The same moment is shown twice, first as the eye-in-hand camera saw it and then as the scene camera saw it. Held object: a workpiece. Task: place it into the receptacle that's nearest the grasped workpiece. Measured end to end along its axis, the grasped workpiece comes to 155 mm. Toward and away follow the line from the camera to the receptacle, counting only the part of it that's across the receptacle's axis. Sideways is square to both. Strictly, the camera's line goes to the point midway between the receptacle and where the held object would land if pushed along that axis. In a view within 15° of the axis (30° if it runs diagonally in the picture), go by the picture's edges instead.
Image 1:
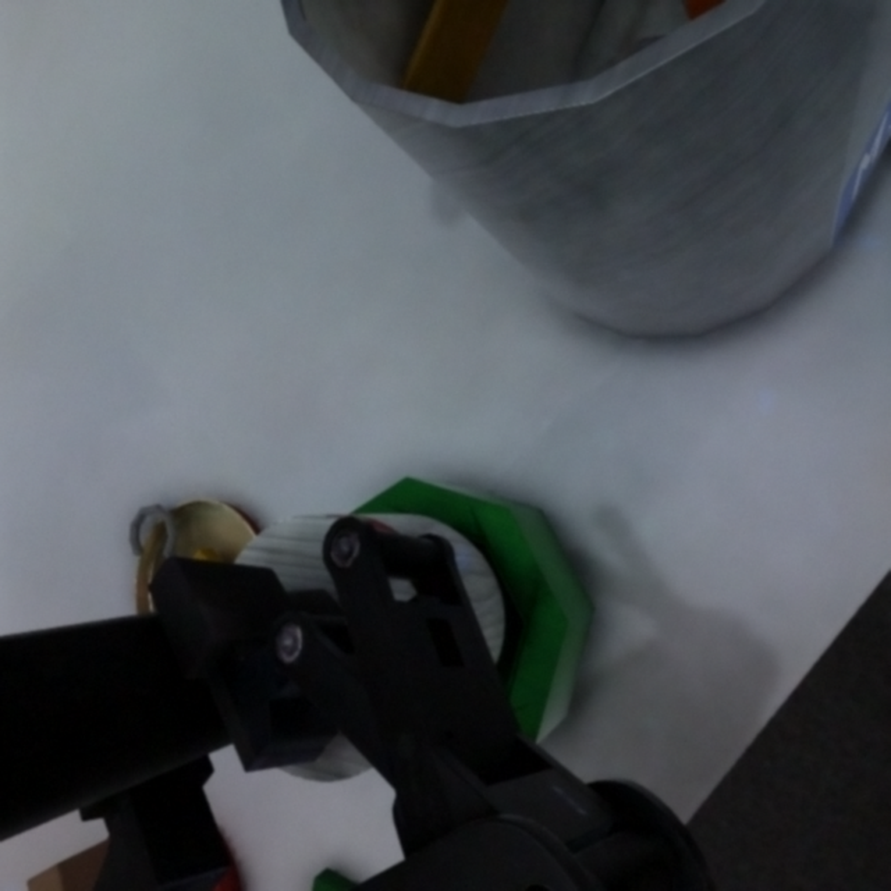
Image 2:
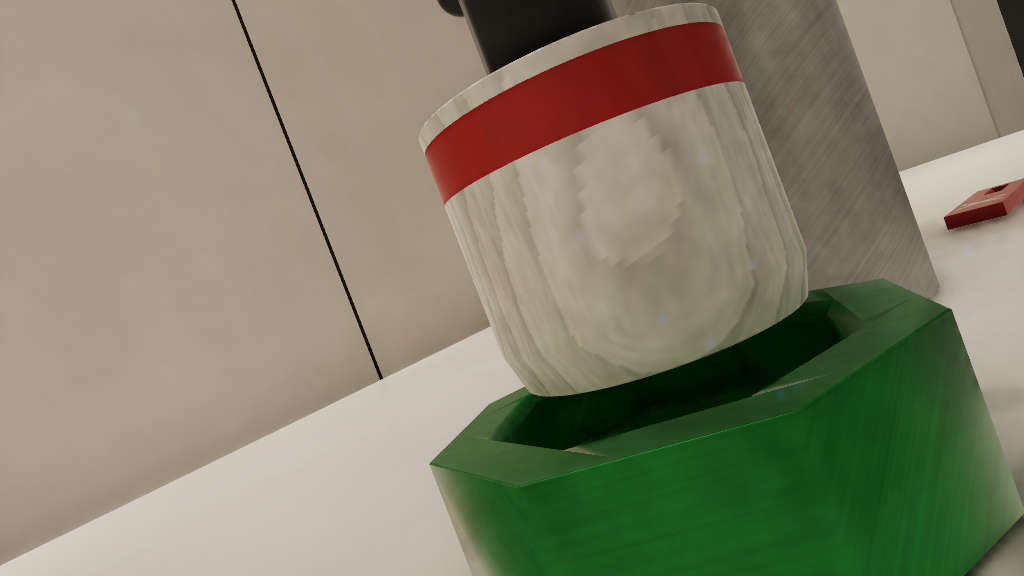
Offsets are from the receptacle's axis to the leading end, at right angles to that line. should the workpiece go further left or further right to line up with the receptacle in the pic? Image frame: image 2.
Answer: further left
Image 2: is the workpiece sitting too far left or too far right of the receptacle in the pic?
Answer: too far right
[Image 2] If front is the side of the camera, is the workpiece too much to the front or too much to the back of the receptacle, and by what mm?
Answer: Too much to the back, 5 mm.
